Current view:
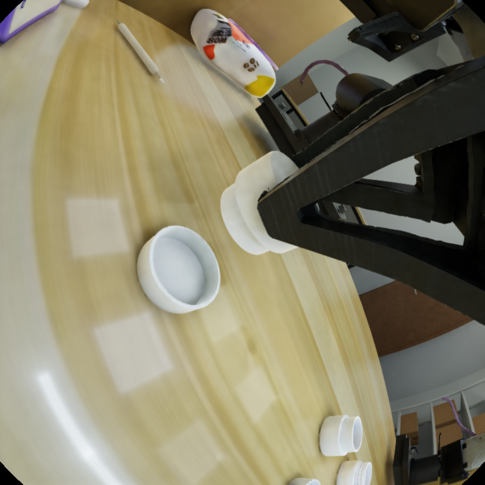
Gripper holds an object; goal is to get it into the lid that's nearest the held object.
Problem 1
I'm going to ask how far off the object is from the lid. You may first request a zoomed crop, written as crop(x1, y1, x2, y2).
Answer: crop(100, 200, 280, 380)
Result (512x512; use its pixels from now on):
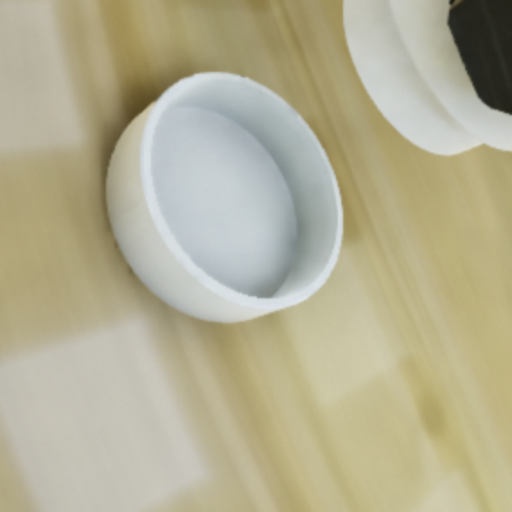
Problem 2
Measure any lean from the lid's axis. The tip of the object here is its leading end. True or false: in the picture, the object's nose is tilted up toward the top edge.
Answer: True
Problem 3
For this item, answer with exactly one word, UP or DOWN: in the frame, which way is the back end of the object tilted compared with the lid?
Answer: DOWN
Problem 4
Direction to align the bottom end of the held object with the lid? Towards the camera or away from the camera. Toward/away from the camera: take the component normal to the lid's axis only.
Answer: towards
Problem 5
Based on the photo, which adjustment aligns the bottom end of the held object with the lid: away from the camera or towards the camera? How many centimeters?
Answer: 1.9 cm towards
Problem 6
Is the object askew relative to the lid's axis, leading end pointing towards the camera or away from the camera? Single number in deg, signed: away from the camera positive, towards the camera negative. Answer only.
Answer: 4
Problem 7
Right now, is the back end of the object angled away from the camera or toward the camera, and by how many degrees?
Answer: Toward the camera, 4 degrees
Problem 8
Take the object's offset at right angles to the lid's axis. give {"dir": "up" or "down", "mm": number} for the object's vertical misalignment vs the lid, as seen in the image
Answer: {"dir": "up", "mm": 3}
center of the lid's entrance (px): (252, 184)
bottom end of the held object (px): (419, 54)
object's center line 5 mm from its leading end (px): (448, 39)
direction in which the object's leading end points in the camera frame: [-0.74, 0.34, 0.58]
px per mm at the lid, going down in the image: 7.5
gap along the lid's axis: 2.1 cm
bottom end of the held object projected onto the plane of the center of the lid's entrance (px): (315, 118)
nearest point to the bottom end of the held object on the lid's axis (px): (367, 118)
